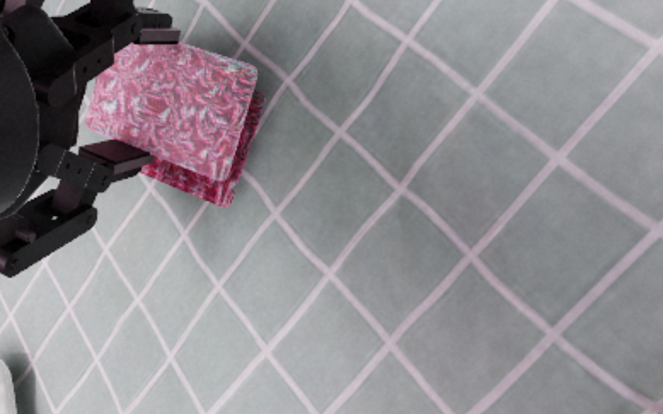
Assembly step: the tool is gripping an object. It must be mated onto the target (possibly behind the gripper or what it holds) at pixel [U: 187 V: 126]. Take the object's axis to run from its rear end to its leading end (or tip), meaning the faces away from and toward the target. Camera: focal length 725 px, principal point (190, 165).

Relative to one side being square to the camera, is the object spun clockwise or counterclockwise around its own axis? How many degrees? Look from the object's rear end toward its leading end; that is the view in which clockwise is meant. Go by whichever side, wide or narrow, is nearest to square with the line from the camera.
clockwise, 14.9°
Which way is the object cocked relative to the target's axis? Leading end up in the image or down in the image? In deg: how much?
up, 5.8°
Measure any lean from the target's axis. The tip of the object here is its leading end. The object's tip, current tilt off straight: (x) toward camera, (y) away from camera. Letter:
y
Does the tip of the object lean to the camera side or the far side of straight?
It leans to the far side, by 17.6°.
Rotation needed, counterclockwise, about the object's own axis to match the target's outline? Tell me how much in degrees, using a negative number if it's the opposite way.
0.4
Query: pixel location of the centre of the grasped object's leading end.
(161, 119)
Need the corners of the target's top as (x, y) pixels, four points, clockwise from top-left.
(152, 56), (268, 94), (227, 208), (120, 154)
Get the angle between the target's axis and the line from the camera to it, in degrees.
45.1°
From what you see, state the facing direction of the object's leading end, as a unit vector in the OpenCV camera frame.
[0.47, -0.03, 0.88]
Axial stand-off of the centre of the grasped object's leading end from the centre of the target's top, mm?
19.4 mm
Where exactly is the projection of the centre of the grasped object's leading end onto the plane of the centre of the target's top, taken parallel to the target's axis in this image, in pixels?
(188, 127)
